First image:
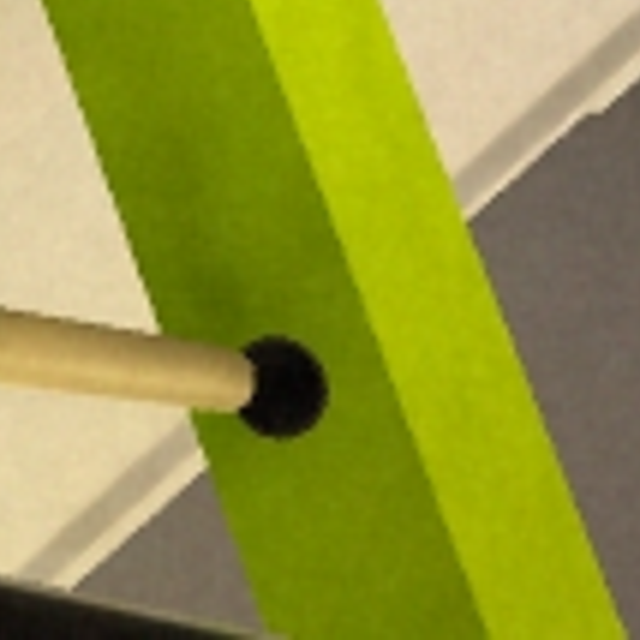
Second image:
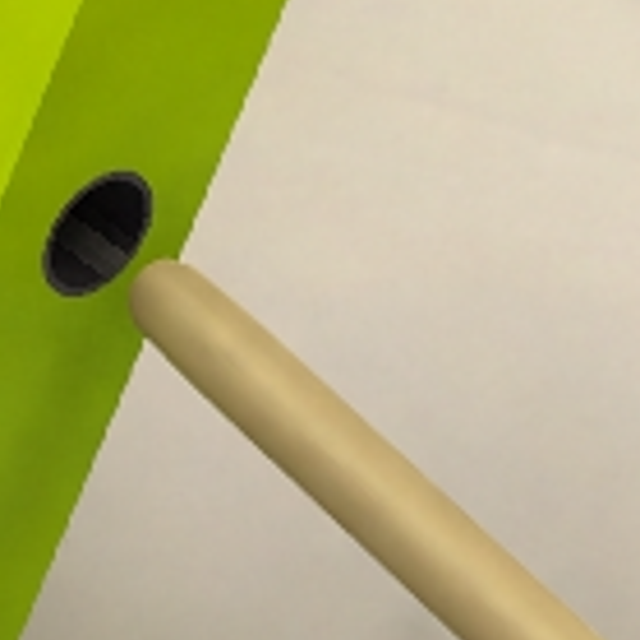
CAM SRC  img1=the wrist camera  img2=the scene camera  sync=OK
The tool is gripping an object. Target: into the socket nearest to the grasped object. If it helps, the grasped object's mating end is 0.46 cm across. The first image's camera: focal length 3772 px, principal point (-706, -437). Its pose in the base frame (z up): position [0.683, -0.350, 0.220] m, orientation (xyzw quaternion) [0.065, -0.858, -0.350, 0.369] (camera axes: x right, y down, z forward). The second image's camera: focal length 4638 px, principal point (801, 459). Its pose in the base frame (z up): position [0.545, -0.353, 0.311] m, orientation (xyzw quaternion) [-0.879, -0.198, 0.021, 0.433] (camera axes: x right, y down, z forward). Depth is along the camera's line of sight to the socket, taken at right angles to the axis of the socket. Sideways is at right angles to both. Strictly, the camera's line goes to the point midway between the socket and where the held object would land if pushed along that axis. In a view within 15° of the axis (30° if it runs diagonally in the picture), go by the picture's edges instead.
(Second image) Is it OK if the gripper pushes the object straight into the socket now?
No. Tilt the object's back end 6 degrees toward the top of the picture, pivoting on its leading end. Shift the object 2 mm to the near side. Then push it straight in.
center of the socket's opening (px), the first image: (277, 387)
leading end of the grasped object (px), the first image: (232, 379)
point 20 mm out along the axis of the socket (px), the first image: (181, 402)
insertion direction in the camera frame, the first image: [0.54, 0.13, 0.83]
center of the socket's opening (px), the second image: (98, 234)
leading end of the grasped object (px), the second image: (152, 285)
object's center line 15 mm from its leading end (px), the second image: (341, 462)
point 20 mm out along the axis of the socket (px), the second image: (371, 435)
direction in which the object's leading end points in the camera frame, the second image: [-0.68, -0.59, 0.44]
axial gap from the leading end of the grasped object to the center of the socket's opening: 3 mm
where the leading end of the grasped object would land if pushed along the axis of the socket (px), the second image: (115, 257)
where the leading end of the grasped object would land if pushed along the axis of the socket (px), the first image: (245, 377)
